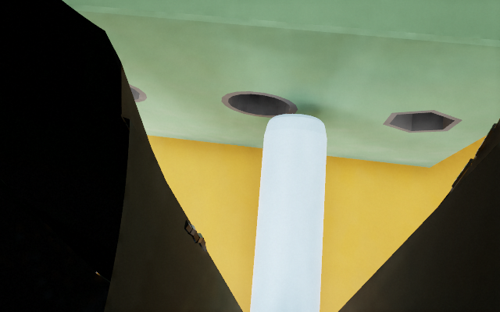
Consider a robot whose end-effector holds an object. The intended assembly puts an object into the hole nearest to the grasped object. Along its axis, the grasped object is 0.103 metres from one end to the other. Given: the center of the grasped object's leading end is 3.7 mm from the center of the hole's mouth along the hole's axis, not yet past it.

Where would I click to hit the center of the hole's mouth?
(259, 105)
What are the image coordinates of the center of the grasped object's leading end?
(296, 121)
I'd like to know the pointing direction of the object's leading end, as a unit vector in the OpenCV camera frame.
[0.08, -0.97, 0.21]
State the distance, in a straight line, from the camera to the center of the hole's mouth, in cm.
9.7 cm
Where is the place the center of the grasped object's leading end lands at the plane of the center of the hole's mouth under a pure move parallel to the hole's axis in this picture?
(298, 105)
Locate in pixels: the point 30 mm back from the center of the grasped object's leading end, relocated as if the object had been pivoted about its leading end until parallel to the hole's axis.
(279, 262)
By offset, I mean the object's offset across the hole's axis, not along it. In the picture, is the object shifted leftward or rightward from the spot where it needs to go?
It's shifted rightward.
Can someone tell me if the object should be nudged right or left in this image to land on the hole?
It should be nudged left.
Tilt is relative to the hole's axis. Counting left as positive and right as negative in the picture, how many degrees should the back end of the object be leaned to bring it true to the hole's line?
3°
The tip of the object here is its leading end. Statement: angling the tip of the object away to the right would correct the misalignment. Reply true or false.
true
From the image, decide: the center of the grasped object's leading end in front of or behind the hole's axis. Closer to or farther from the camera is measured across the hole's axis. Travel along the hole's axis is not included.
in front
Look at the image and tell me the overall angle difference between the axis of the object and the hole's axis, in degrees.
3°
